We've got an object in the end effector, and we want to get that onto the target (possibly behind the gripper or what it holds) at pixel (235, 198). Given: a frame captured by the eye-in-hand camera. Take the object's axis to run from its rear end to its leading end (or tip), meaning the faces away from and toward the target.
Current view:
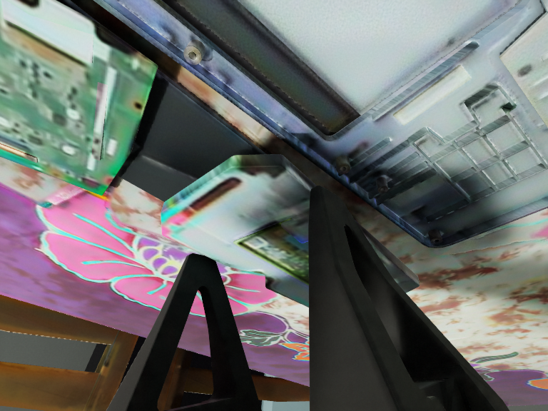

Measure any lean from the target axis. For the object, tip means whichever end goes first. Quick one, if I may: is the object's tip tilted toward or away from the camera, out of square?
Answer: Toward
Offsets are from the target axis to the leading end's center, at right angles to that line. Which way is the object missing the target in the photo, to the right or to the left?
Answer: It's missing it to the right.
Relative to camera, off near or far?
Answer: Near
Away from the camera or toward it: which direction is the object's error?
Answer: Toward the camera.
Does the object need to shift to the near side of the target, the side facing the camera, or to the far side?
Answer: far
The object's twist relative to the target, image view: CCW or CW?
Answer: CW
